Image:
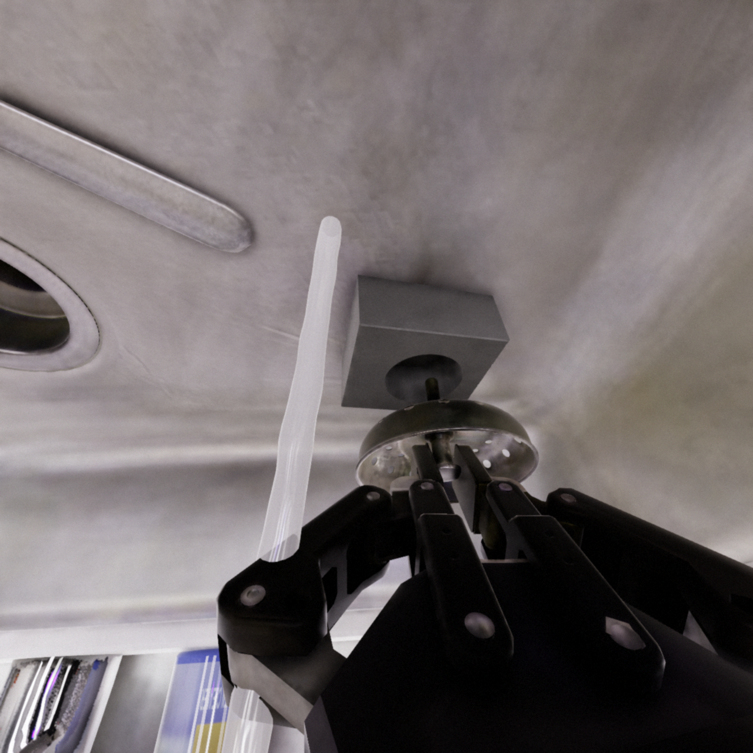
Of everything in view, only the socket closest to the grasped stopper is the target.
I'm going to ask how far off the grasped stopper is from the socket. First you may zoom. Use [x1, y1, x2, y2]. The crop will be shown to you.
[320, 330, 550, 560]
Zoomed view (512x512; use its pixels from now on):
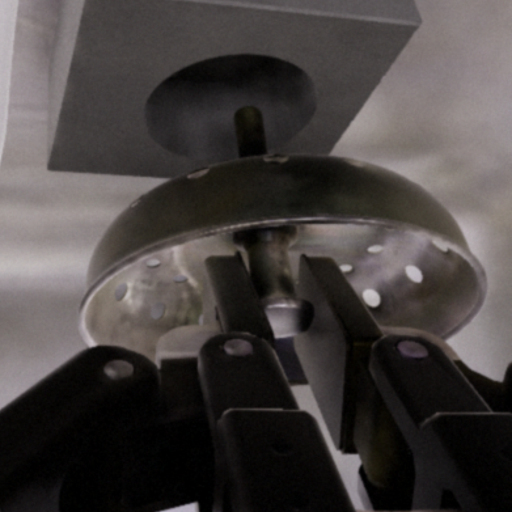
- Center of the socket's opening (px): (230, 111)
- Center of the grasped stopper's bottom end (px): (247, 112)
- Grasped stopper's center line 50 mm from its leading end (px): (276, 311)
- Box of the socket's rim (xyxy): [143, 54, 317, 160]
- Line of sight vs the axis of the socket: 54 deg
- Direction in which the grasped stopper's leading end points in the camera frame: [-0.02, -0.78, 0.62]
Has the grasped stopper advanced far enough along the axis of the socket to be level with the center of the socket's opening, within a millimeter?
Yes
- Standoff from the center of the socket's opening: 1 mm
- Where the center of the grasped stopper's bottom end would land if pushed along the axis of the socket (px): (246, 109)
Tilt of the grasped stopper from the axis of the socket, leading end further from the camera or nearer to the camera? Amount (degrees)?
Further, 1 deg
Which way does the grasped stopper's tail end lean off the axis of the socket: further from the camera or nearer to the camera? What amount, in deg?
Nearer, 1 deg
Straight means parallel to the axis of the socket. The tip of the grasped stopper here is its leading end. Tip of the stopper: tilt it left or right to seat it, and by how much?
Left by 2°
